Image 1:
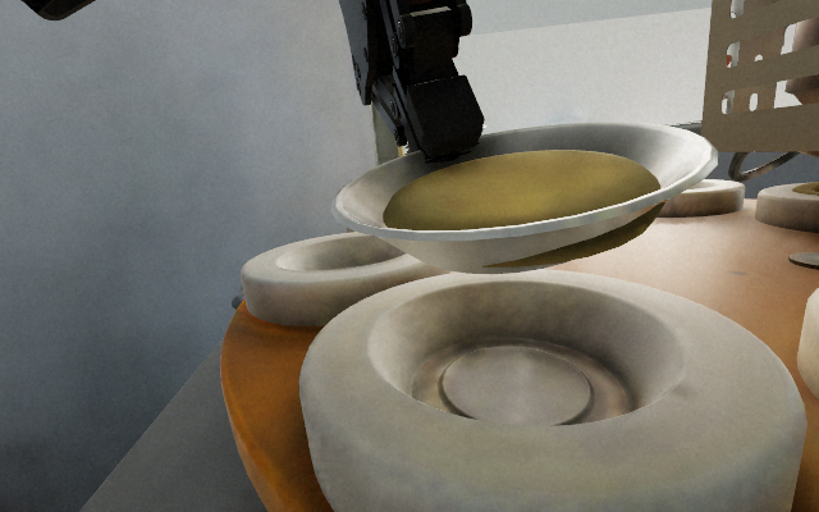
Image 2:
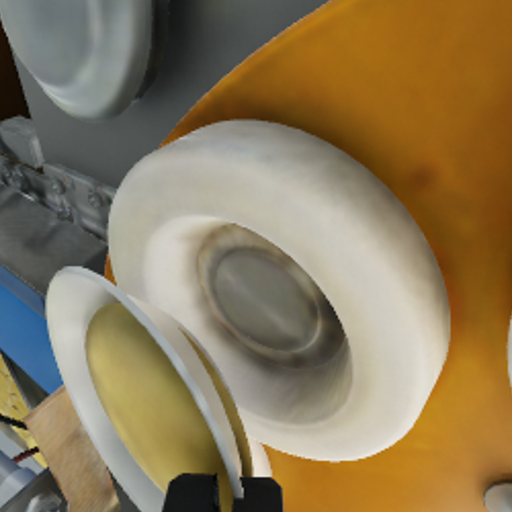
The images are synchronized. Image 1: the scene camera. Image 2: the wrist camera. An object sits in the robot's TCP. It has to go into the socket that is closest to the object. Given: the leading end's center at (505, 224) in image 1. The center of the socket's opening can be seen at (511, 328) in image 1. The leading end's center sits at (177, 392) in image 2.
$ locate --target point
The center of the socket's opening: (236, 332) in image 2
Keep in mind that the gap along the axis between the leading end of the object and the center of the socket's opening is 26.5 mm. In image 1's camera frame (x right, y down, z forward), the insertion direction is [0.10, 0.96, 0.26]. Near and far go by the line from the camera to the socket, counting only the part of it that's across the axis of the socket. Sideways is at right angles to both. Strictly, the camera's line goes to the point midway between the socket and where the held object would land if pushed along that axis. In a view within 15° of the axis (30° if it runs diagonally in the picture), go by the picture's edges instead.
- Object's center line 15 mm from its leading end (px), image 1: (498, 161)
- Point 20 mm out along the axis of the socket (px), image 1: (508, 251)
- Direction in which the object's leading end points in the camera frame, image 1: [0.20, 0.88, 0.42]
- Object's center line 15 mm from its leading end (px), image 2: (126, 423)
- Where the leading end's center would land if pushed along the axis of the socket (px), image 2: (238, 332)
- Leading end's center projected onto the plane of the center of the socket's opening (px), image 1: (508, 327)
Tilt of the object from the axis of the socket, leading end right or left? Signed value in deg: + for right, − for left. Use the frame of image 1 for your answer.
3
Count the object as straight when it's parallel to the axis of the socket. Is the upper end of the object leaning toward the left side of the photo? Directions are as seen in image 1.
Yes
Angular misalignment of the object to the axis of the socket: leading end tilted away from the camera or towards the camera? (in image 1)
Away
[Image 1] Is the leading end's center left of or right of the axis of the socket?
Left
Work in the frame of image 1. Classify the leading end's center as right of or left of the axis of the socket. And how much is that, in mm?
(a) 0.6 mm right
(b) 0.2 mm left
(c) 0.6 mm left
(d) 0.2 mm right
c
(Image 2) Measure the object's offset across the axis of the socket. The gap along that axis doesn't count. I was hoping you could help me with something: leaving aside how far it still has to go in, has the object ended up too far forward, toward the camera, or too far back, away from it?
forward
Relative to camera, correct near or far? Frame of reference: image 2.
Far
